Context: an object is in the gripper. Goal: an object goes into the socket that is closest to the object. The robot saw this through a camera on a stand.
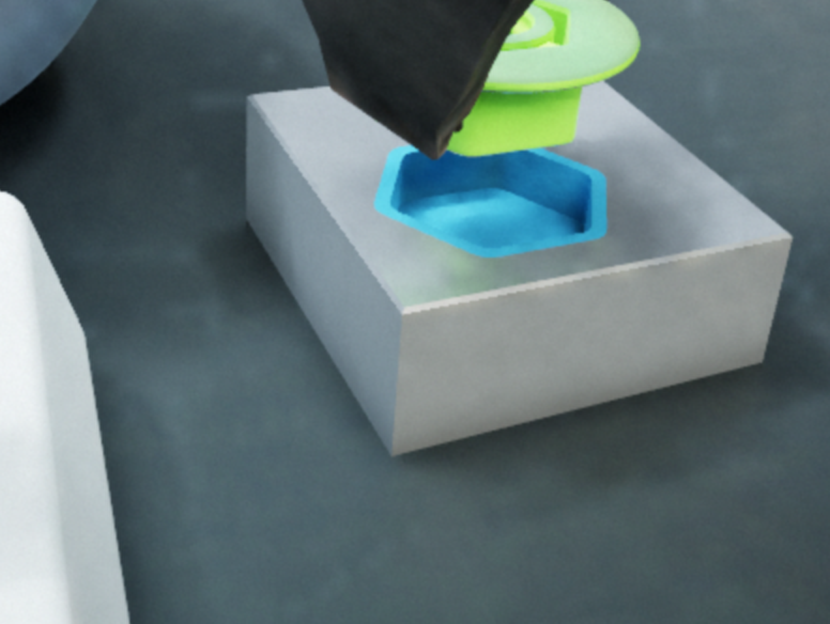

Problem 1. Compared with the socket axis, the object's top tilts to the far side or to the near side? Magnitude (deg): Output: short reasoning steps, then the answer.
If it were straight, the object would be seen about 65° from end-on
It's seen about 65° from end-on
Its top leans 65 - 65 = 0°
=> 0°
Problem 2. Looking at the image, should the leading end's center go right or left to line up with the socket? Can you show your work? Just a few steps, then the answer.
Leading end at [476, 108], socket at [494, 190]
Gap along the axis ≈ 11.4 mm
Pushed straight in, it lands at [468, 190]
Its miss has a component of 25.8 px left
Scale that way ≈ 7.95 px/mm
Offset = 25.8 / 7.95 = 3.2 mm
=> right
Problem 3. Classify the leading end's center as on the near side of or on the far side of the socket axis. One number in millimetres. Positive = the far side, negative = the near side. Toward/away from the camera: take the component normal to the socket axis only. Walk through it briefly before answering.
Leading end at [476, 108], socket at [494, 190]
Gap along the axis ≈ 11.4 mm
Pushed straight in, it lands at [468, 190]
Its miss has a component of 2.4 px to the near side
Scale that way ≈ 3.84 px/mm
Offset = 2.4 / 3.84 = 0.6 mm
=> -0.6
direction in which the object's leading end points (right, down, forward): [-0.12, 0.87, 0.47]
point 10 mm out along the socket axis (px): [502, 119]
